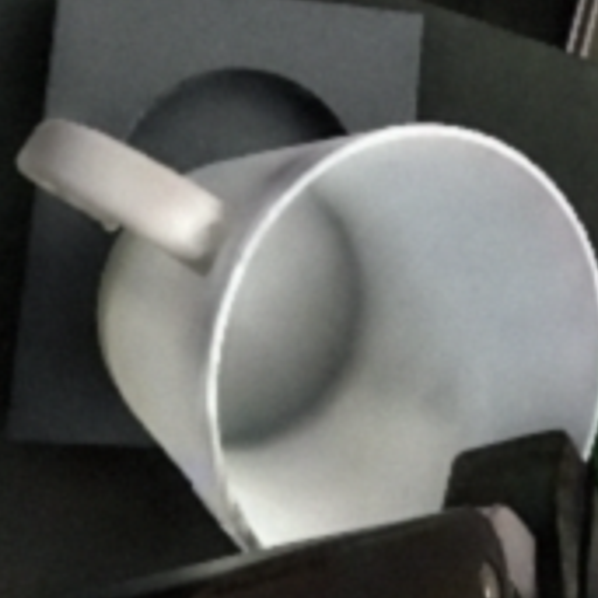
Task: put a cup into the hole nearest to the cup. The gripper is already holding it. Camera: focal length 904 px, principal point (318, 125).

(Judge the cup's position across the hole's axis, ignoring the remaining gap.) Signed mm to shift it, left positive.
-2.7 mm
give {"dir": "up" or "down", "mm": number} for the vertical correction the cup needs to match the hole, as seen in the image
{"dir": "up", "mm": 25.2}
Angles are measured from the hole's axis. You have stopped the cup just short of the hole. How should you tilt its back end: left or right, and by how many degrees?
Left, 18°
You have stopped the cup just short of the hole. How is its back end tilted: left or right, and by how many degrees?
Right, 18°
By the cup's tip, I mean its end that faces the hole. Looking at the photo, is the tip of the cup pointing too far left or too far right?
It's pointing too far left.
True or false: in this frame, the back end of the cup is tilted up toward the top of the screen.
False
